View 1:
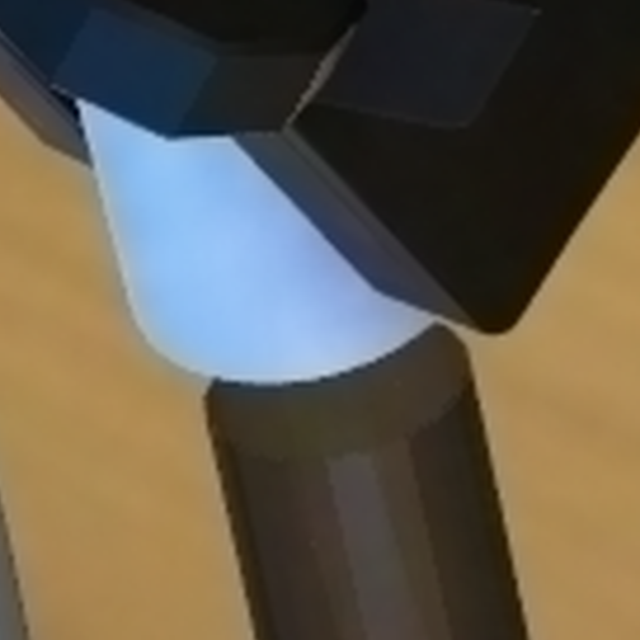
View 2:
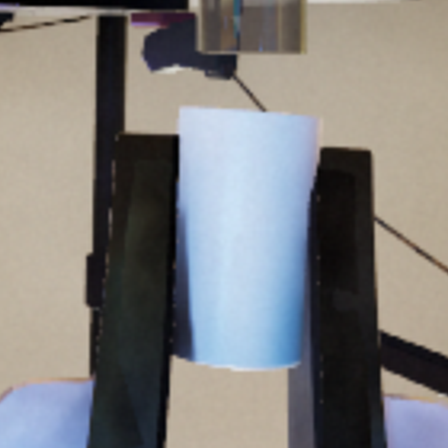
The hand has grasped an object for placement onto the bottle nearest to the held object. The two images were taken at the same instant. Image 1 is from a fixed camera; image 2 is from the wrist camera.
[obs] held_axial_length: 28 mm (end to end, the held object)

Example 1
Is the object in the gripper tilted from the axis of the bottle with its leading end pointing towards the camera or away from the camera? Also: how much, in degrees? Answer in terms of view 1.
7° away
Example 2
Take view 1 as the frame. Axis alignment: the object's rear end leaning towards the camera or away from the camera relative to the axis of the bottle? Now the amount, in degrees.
7° towards
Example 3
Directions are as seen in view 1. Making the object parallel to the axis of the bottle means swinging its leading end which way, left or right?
Left
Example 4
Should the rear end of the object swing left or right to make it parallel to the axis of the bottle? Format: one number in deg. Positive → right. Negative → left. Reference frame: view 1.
2
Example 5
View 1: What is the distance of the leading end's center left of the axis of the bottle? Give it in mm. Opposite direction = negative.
0
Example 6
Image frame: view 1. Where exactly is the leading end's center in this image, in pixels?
[305, 267]
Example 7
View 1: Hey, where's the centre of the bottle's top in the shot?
[336, 382]
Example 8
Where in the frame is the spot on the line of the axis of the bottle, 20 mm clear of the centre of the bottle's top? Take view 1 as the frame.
[261, 37]
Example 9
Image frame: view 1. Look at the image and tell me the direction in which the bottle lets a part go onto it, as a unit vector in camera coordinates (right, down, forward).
[0.18, 0.85, 0.50]
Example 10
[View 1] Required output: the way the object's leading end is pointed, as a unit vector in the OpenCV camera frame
[0.20, 0.77, 0.60]
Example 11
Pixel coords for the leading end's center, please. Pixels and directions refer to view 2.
[251, 112]
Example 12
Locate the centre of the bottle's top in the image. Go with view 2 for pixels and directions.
[252, 53]
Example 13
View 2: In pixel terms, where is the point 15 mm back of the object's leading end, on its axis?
[242, 241]
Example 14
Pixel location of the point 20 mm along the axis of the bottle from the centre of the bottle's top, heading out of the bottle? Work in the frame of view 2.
[250, 221]
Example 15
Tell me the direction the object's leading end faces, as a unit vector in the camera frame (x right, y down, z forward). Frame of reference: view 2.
[0.08, -0.98, 0.17]
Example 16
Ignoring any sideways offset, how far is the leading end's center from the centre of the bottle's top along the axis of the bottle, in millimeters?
7 mm
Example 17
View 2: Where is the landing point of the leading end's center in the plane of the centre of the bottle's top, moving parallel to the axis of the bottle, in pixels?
[252, 53]
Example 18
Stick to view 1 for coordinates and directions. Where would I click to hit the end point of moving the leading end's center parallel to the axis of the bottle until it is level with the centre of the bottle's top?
[331, 388]
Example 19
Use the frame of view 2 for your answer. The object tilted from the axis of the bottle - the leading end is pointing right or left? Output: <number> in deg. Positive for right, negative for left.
3
